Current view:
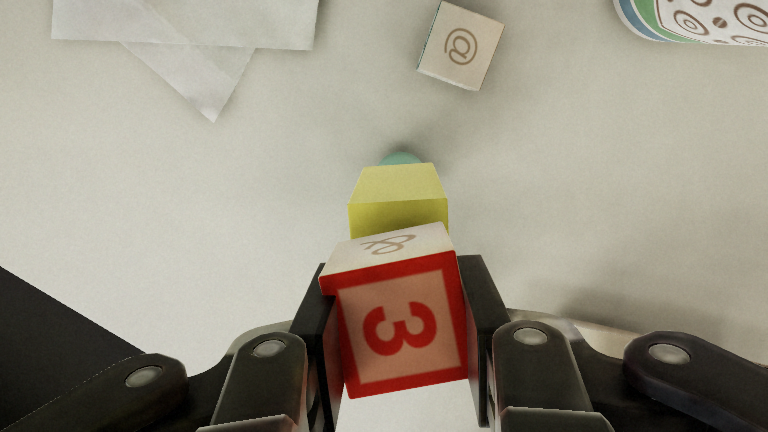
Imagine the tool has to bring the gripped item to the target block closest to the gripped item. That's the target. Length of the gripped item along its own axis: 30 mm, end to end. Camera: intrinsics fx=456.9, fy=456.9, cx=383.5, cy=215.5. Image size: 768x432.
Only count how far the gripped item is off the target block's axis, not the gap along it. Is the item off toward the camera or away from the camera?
away from the camera
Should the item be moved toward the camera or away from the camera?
toward the camera
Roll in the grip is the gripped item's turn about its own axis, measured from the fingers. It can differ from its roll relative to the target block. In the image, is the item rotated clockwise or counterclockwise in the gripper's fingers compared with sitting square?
counterclockwise
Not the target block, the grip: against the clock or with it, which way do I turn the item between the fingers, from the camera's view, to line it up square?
with
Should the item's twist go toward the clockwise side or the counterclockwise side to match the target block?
clockwise
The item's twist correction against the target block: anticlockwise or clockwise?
The twist correction is clockwise.
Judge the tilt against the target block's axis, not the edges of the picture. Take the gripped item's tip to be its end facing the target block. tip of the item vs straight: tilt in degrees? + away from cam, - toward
+5°
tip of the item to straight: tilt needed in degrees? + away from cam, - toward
-5°
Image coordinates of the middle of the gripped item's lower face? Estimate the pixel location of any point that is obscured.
(399, 282)
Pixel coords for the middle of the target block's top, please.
(400, 248)
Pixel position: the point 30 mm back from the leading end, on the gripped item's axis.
(400, 328)
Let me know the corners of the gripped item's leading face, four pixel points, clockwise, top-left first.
(335, 242), (442, 220), (462, 321), (359, 340)
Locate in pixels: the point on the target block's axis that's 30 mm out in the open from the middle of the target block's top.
(399, 294)
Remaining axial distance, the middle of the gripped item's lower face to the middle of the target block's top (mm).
6 mm
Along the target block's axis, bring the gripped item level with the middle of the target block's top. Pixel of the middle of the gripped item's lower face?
(399, 273)
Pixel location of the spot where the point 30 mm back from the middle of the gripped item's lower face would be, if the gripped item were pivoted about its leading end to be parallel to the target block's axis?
(399, 339)
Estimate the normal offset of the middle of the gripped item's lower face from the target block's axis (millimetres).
8 mm
